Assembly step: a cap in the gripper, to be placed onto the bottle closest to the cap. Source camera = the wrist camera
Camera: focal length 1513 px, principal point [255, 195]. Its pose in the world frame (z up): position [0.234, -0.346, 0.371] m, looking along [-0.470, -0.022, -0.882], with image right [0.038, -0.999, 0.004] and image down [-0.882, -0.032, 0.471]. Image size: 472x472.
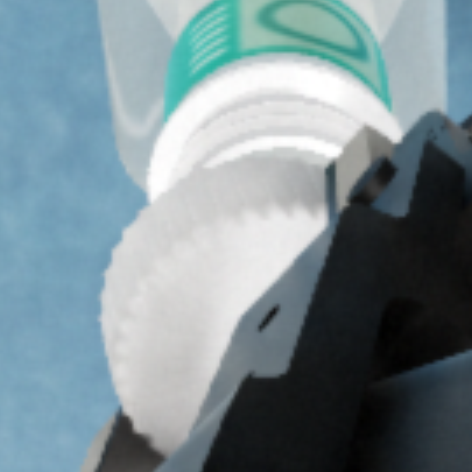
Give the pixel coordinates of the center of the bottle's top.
[283, 238]

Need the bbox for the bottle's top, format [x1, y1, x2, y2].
[169, 135, 397, 334]

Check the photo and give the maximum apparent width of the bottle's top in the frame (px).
228 px

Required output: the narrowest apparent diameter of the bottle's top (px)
198 px

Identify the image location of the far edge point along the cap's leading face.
[260, 428]

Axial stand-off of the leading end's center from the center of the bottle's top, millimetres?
22.1 mm

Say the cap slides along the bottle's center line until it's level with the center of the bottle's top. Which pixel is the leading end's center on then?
[254, 207]

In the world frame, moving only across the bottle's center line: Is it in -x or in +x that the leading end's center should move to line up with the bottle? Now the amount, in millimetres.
-x, 4.6 mm

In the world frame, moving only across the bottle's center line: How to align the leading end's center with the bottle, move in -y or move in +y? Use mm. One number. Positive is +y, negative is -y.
-4.1

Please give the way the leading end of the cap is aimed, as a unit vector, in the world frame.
[-0.07, 0.18, -0.98]

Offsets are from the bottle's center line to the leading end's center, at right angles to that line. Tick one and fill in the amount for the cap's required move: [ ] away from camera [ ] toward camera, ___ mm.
Away from camera, 4.9 mm

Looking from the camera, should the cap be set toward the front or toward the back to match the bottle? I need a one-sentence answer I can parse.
It should be set toward the back.

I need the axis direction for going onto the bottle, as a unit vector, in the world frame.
[0.00, 0.00, -1.00]

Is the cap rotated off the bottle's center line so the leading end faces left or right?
left

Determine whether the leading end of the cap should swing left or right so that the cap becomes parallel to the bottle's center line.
right
